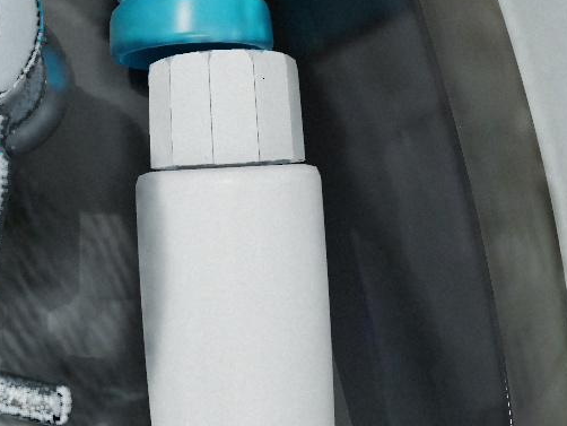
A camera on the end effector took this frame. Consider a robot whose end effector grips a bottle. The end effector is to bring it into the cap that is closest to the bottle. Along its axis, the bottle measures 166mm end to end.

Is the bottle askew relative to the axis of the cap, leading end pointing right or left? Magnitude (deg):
Right, 1°
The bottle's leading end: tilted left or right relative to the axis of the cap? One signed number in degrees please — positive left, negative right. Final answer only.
-1
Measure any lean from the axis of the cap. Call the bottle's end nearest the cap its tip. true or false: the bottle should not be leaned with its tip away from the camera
true
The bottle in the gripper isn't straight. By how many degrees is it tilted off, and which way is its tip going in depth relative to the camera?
3°, tip away from the camera
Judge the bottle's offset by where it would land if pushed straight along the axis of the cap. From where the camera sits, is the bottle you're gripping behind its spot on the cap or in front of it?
In front
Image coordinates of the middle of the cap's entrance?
(192,57)
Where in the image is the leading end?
(222,67)
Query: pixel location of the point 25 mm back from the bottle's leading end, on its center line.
(228,178)
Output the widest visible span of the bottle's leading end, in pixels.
147 px
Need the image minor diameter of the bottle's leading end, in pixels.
32 px
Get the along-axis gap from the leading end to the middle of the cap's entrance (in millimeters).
4.0 mm
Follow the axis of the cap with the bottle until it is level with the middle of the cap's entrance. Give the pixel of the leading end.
(220,49)
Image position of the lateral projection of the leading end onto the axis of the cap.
(193,74)
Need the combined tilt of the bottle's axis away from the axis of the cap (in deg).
3°
